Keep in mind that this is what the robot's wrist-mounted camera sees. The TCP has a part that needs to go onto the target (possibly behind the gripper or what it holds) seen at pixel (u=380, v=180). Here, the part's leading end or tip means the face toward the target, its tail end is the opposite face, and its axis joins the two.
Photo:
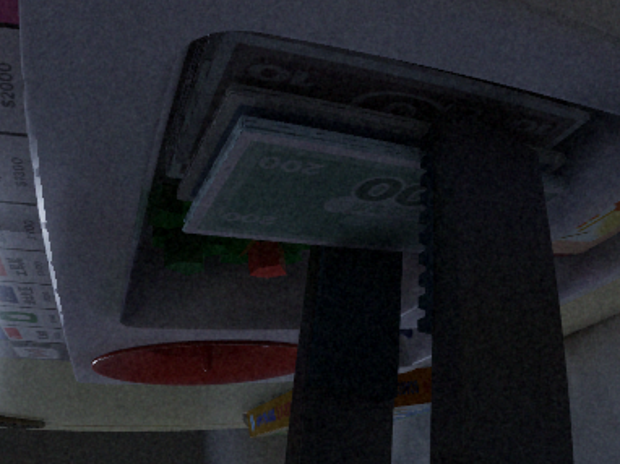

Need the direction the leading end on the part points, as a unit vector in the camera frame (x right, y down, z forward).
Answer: [-0.16, -0.88, 0.46]

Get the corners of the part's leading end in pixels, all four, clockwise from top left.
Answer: [242, 112], [569, 178], [466, 245], [182, 218]

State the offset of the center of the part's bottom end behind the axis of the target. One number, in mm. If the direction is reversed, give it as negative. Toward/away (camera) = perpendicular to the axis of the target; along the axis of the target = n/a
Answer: 3.4

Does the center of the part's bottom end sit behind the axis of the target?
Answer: yes

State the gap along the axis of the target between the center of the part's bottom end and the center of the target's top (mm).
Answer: 2.9

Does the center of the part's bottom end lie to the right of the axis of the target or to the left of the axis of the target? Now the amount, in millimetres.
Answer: 0.4 mm right

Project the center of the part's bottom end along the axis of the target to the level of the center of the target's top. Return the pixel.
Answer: [383, 186]

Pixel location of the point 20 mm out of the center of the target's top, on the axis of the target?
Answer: [395, 266]

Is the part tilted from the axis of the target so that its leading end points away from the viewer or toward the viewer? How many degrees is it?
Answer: 1° away

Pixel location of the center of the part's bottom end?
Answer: [385, 198]
